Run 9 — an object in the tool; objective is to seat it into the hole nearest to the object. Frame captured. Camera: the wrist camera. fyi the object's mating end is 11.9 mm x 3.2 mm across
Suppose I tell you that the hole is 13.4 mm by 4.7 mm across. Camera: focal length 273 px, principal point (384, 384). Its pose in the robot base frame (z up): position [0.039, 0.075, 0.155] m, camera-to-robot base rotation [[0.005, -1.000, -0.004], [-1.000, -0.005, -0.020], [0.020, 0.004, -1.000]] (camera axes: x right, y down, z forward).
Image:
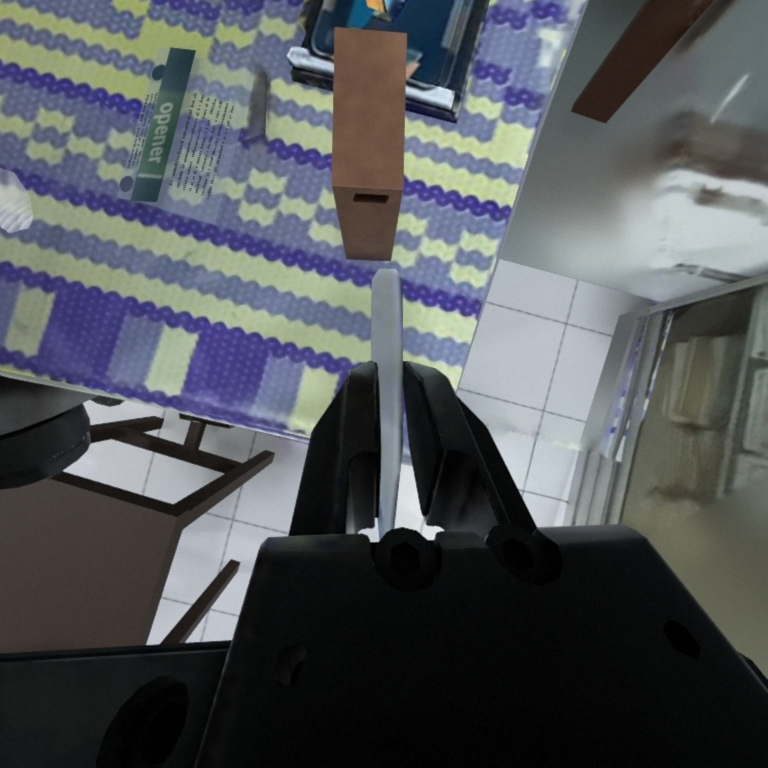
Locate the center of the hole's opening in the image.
(370, 198)

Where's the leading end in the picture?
(387, 269)

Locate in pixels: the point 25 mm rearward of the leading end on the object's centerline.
(386, 341)

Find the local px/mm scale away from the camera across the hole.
1.8

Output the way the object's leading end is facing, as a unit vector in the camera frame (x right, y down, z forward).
[0.00, -0.99, -0.17]

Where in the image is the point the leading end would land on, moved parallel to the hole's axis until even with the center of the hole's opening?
(388, 186)

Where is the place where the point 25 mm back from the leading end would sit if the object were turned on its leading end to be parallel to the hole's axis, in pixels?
(385, 340)

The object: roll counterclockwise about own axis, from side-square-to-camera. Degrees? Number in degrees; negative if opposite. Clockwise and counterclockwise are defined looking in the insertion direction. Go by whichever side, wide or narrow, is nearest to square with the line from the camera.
-1

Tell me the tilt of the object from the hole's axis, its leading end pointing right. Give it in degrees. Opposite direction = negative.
-1

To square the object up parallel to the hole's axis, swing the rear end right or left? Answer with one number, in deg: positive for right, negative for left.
-1

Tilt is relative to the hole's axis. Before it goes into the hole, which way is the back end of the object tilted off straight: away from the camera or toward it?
The back end is tilted 9° away from the camera.

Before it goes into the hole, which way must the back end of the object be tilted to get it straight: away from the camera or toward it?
The back end must be tilted 9° toward the camera.

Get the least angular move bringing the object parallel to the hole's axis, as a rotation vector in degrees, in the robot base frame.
[0, 9, -1]

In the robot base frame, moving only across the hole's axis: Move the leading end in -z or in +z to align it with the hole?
-z

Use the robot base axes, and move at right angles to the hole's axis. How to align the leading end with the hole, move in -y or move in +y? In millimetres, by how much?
6 mm +y

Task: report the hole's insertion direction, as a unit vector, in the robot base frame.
[1.00, -0.02, 0.00]

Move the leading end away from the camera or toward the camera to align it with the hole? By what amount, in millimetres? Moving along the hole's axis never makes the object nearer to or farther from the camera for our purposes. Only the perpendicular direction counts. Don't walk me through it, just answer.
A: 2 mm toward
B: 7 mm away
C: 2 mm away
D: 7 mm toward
B

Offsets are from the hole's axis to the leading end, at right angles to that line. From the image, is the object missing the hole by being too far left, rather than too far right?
No

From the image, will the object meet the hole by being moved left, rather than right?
Yes

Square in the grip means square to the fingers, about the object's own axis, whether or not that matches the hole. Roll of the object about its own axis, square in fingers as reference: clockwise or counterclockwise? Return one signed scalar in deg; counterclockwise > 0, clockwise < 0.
+3

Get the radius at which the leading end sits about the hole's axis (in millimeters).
9
